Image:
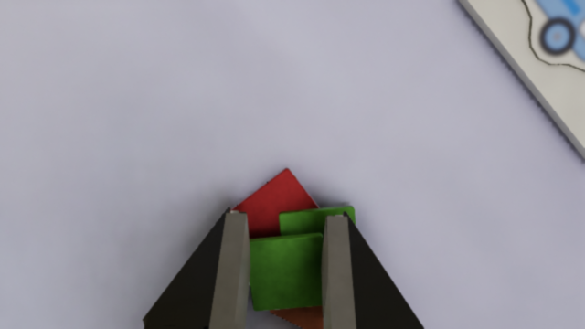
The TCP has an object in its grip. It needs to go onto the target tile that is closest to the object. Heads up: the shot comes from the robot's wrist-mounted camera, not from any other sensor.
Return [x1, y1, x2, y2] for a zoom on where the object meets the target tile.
[180, 109, 400, 329]
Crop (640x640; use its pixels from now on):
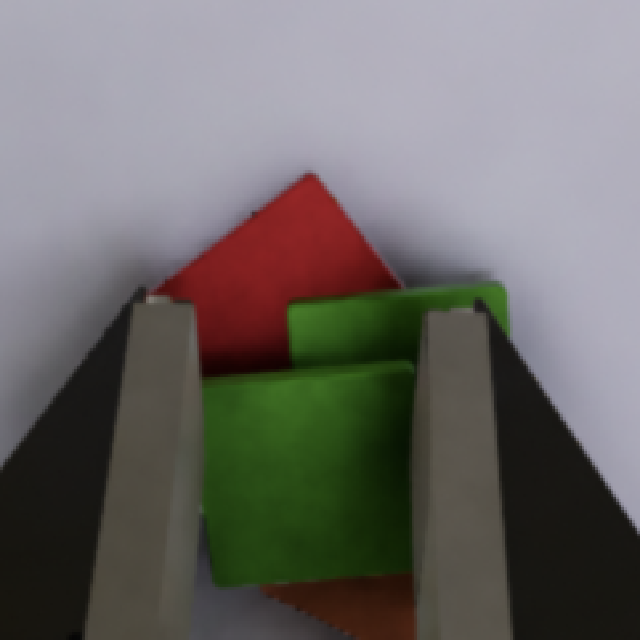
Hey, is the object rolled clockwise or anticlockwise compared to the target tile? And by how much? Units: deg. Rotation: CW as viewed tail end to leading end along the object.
1° anticlockwise
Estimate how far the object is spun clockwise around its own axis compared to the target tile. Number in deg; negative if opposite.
-1
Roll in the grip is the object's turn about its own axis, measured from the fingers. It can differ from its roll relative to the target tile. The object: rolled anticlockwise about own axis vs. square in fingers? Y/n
yes
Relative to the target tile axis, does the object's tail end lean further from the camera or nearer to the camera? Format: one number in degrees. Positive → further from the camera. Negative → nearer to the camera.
6
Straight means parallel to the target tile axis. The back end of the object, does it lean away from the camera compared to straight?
Yes
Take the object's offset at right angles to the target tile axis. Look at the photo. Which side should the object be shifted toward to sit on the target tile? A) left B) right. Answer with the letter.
B
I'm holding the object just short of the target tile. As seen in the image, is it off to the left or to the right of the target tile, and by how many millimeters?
To the left, 11.6 mm
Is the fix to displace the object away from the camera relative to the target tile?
No
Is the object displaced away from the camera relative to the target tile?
Yes
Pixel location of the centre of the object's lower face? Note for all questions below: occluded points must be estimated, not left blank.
(311, 469)
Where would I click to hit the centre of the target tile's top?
(404, 401)
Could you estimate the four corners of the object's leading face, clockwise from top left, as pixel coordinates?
(187, 378), (412, 358), (431, 557), (216, 575)
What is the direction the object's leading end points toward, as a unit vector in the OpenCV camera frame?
[0.01, -0.27, 0.96]
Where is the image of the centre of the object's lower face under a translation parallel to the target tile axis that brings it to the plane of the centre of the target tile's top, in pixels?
(311, 460)
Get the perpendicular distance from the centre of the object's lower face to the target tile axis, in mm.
13.1
